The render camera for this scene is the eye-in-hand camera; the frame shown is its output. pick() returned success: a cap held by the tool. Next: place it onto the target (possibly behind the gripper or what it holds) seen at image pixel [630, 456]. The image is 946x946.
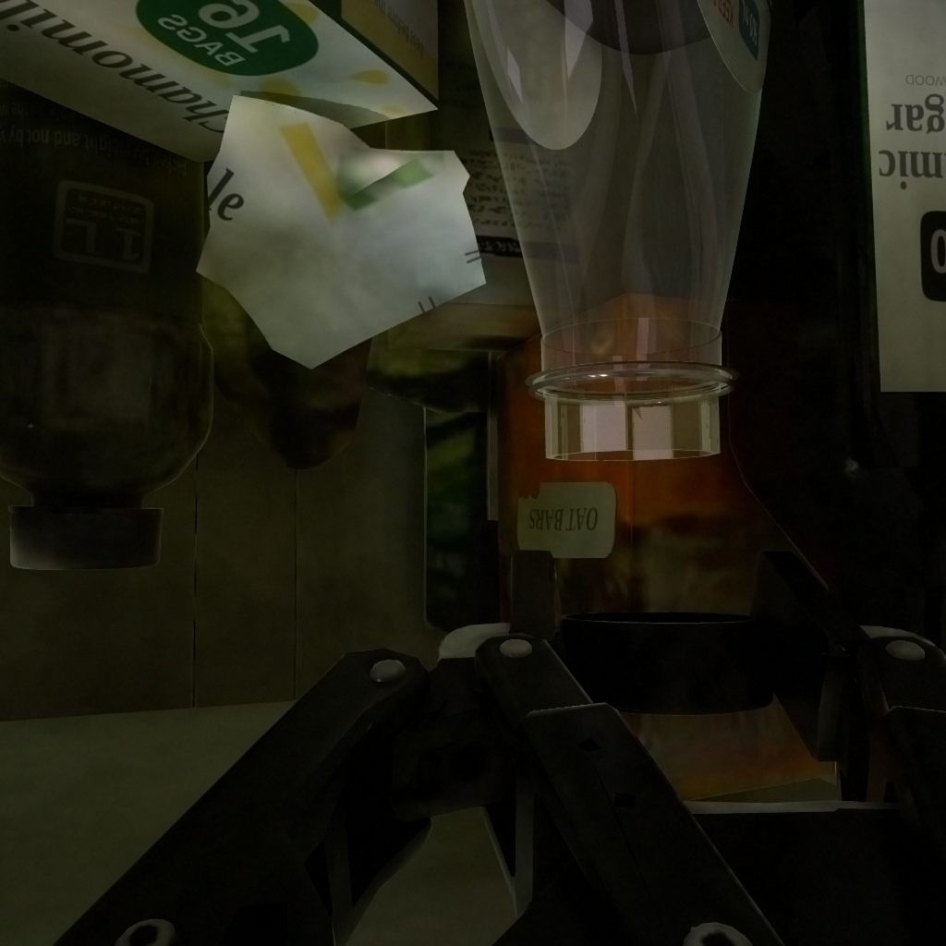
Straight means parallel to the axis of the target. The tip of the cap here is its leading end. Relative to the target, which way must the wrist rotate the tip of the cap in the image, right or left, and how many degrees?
Right, 1.5 degrees
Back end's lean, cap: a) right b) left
a
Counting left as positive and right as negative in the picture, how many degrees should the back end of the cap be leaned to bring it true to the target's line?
1.5°
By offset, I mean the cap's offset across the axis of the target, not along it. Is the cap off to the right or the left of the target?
It's off to the right.
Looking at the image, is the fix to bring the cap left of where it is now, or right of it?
The fix is to bring it left.
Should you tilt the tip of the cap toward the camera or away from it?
toward
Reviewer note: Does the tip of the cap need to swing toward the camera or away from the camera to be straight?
The tip needs to swing 3.1° toward the camera.
